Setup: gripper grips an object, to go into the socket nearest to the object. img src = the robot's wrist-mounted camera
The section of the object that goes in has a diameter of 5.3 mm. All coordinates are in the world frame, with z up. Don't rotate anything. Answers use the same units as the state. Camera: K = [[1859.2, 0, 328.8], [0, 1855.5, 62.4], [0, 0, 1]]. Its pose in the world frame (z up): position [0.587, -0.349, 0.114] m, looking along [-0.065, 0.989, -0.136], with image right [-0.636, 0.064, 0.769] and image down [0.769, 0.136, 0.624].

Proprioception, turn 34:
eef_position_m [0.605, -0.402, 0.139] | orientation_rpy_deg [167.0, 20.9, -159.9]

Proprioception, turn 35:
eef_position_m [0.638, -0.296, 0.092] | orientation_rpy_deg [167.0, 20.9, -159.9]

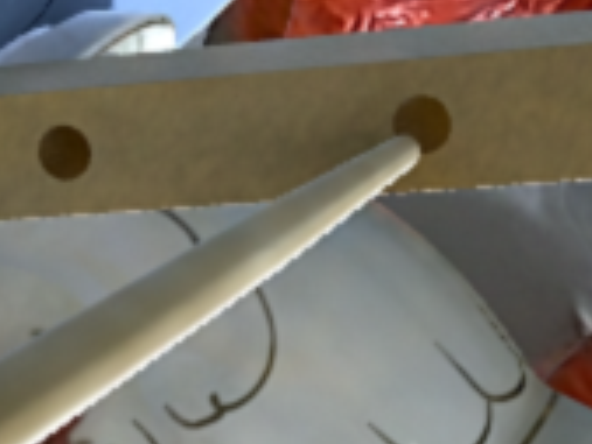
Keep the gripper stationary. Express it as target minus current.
[0.000, 0.000, 0.000]
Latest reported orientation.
[167.0, 20.9, -159.9]
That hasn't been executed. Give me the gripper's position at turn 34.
[0.605, -0.402, 0.139]
